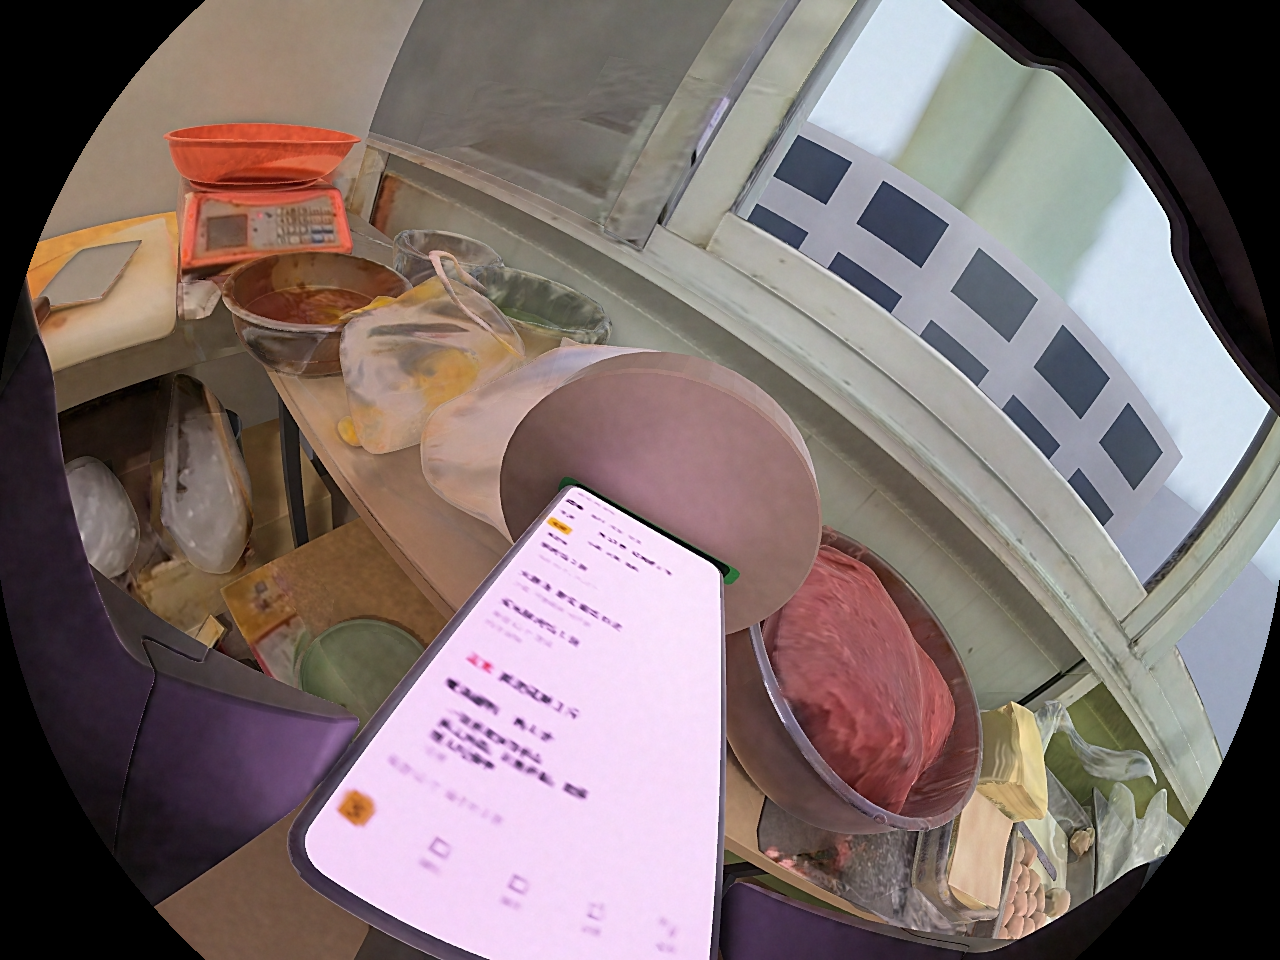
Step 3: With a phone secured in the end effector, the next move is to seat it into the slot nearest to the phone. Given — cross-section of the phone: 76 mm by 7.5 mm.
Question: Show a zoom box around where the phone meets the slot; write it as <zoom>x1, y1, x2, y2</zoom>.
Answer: <zoom>280, 310, 930, 960</zoom>
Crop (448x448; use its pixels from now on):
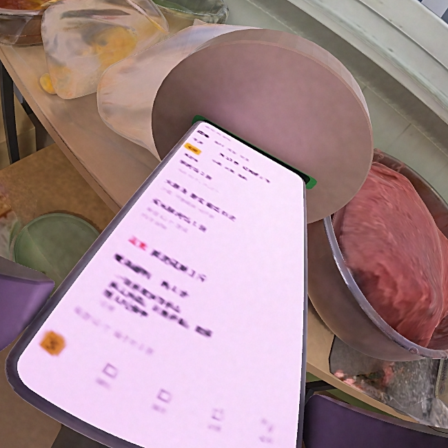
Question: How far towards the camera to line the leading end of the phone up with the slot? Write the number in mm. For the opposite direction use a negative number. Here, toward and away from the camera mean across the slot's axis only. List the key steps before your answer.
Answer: Leading end at (251, 152), slot at (255, 153)
Gap along the axis ≈ 1.9 mm
Pushed straight in, it lands at (251, 150)
Its miss has a component of 2.0 px closer to the camera
Scale that way ≈ 1.25 px/mm
Offset = 2.0 / 1.25 = 1.6 mm
So: -1.6
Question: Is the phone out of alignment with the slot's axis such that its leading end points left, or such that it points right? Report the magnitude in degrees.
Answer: 1° left
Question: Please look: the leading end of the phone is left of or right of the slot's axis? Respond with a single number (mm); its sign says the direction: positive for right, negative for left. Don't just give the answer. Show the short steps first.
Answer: Leading end at (251, 152), slot at (255, 153)
Gap along the axis ≈ 1.9 mm
Pushed straight in, it lands at (251, 150)
Its miss has a component of 4.4 px left
Scale that way ≈ 1.62 px/mm
Offset = 4.4 / 1.62 = 2.7 mm
So: -2.7
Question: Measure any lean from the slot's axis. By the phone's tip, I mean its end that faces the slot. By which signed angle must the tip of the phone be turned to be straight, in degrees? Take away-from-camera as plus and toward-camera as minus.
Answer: -13°
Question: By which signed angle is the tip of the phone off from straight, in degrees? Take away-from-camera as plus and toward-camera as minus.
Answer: +13°
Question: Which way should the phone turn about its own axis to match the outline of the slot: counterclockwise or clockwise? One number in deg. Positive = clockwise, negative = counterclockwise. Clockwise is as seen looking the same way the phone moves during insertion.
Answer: 0
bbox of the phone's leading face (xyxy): [199, 119, 301, 183]
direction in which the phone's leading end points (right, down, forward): [0.14, -0.32, 0.94]
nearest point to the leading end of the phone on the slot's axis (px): (254, 155)
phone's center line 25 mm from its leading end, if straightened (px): (241, 179)
